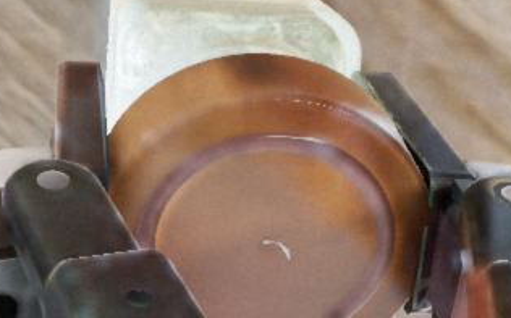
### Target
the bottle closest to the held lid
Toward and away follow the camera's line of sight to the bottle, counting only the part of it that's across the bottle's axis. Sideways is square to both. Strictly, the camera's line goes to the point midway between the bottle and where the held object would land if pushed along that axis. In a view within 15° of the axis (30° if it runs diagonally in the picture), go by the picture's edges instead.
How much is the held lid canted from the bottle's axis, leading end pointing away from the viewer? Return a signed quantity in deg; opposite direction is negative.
-15

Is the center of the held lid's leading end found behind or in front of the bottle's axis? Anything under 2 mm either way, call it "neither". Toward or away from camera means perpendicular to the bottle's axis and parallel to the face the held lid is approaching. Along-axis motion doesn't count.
neither
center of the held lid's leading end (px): (249, 192)
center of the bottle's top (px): (243, 169)
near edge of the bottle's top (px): (198, 52)
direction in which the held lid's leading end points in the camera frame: [0.01, -0.39, 0.92]
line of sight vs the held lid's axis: 35°
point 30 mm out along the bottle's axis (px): (272, 245)
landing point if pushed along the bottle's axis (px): (242, 174)
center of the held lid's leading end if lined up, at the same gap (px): (250, 188)
